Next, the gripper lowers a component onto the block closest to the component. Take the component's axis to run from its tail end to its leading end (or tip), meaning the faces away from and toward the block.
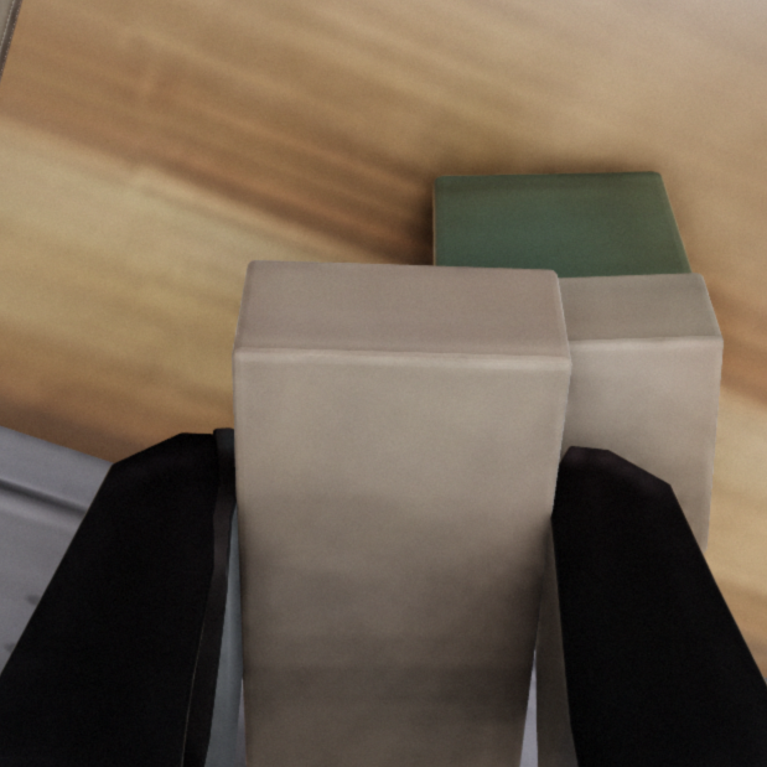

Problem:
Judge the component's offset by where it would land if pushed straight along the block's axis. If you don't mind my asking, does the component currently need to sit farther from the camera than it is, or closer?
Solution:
farther
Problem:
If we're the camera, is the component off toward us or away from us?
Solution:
toward us
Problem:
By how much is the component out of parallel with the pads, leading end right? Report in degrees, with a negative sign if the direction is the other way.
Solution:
0
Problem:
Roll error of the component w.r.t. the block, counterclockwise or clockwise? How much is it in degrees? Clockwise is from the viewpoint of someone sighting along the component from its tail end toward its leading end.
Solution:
clockwise, 5°
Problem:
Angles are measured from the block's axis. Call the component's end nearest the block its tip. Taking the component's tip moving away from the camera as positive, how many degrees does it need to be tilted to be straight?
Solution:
2°
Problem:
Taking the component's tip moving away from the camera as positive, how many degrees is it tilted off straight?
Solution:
-2°
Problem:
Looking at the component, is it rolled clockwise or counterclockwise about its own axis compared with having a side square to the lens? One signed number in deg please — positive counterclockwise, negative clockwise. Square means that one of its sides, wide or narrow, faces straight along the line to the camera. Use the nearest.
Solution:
-1
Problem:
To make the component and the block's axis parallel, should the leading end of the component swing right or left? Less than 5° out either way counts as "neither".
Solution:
neither
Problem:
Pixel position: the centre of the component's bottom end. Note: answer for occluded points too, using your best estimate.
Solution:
[392, 505]
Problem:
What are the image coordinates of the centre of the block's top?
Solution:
[582, 457]
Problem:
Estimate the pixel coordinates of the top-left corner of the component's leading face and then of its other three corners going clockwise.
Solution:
[246, 256], [558, 266], [507, 702], [259, 697]
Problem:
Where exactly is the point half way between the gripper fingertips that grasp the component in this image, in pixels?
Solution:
[393, 512]
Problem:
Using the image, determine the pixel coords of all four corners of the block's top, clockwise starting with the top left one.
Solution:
[441, 347], [729, 337], [710, 558], [450, 565]
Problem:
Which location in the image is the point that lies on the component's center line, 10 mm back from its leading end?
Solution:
[391, 575]
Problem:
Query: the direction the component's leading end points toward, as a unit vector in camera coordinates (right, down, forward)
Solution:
[-0.02, -0.56, 0.83]
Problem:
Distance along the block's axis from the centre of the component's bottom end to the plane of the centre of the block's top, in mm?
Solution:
9.1 mm
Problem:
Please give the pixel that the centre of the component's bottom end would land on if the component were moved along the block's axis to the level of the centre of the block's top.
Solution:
[394, 451]
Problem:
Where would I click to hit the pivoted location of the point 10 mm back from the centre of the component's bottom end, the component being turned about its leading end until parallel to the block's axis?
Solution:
[389, 572]
